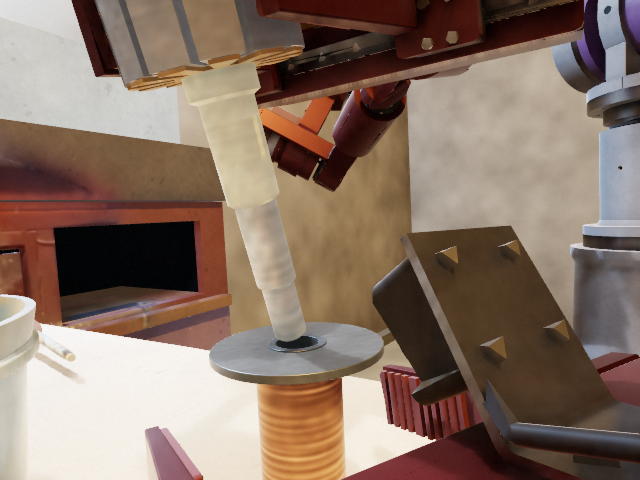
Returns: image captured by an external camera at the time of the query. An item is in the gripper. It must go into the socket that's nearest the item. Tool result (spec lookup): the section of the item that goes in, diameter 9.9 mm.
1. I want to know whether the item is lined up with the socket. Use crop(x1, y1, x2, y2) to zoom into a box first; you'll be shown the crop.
crop(230, 250, 360, 380)
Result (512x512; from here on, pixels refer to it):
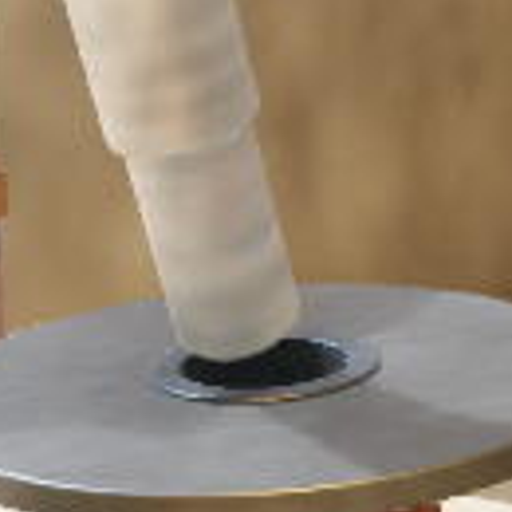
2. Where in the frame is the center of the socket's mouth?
(264, 362)
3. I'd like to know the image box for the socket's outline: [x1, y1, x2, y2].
[181, 338, 348, 388]
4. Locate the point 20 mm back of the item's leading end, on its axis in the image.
(180, 108)
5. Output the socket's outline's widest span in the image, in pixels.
167 px
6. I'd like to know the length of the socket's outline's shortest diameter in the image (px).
49 px
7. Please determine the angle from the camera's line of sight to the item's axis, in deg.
60.0°
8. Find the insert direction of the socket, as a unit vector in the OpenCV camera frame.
[0.05, 1.00, 0.06]
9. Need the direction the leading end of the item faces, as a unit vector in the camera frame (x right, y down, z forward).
[0.22, 0.92, 0.33]
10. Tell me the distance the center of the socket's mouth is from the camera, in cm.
14.3 cm
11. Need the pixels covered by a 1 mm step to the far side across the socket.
3.6
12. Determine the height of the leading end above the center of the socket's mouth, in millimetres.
3.4 mm
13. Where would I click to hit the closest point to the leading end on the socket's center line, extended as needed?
(262, 321)
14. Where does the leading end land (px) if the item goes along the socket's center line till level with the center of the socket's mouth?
(244, 373)
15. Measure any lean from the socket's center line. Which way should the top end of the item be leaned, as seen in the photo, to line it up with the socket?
Right
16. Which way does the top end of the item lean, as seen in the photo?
Left
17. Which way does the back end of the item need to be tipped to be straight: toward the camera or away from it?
The back end needs to be tipped away from the camera.
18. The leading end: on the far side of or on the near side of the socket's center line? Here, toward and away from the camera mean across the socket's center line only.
Near side
